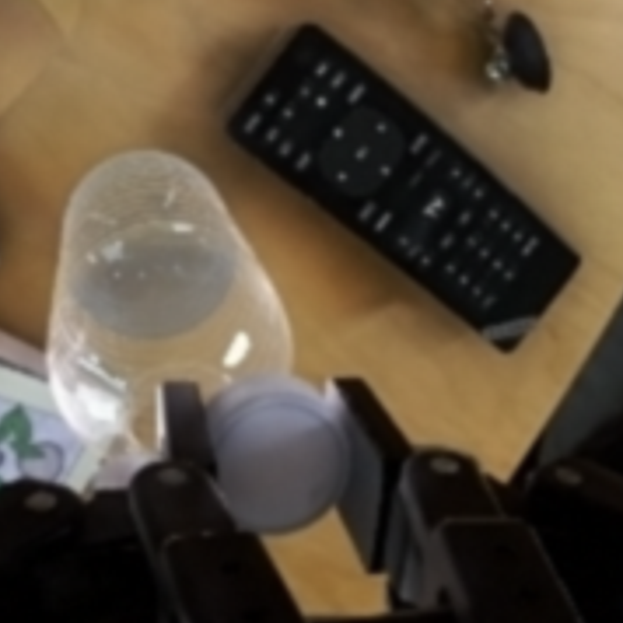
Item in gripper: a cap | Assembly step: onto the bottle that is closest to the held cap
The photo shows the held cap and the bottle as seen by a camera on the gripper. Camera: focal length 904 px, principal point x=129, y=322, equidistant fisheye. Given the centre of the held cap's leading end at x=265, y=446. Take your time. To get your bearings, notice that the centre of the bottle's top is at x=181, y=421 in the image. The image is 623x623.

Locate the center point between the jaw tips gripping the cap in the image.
x=257, y=423
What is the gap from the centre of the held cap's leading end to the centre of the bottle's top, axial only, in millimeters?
27.7
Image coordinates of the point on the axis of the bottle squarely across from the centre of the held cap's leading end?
x=194, y=485
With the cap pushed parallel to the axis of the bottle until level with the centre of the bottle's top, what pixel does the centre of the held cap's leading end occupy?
x=243, y=386
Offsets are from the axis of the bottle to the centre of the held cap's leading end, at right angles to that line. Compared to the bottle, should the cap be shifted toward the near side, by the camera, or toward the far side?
Toward the far side, 4.1 mm.
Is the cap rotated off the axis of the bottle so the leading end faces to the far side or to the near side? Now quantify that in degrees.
8° to the far side
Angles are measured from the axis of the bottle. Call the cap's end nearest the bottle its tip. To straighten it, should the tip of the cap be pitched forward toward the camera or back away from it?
The tip should be pitched forward toward the camera.
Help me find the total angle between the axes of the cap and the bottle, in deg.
8
